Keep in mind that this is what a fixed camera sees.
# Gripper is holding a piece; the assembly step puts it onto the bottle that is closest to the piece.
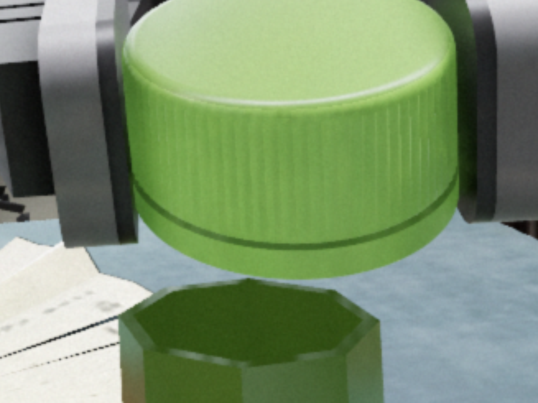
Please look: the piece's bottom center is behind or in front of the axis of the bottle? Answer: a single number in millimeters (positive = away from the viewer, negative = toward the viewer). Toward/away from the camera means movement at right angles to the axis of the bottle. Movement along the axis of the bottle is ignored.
-0.4
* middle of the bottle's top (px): (245, 317)
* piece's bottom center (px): (289, 180)
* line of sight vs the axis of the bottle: 71 deg
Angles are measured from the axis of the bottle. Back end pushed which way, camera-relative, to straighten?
Away from the camera.
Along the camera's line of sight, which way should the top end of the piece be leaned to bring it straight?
Away from the camera
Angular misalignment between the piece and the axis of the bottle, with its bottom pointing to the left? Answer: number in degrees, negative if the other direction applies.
0
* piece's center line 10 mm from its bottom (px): (285, 87)
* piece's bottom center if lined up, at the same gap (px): (237, 180)
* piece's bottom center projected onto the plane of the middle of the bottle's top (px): (296, 319)
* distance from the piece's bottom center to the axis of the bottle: 4.9 mm
